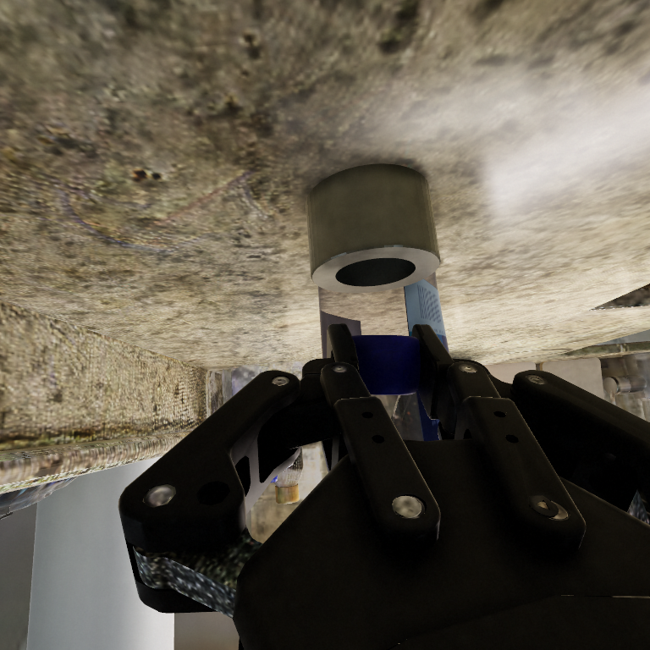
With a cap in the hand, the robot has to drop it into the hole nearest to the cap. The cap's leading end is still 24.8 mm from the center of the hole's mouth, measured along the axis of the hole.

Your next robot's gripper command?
Tilt the cap's rear end 7° right and 6° to the near side, pivoting on its leading end. Shift the cap 7 mm to the near side. Then push it straight in.
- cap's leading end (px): [381, 336]
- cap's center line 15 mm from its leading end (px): [380, 374]
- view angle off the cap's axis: 86°
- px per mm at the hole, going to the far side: 0.8
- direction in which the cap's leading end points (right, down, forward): [0.03, -0.99, 0.10]
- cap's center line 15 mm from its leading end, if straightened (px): [385, 373]
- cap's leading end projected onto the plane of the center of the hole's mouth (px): [374, 279]
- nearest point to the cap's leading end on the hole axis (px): [381, 333]
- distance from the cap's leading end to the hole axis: 7 mm
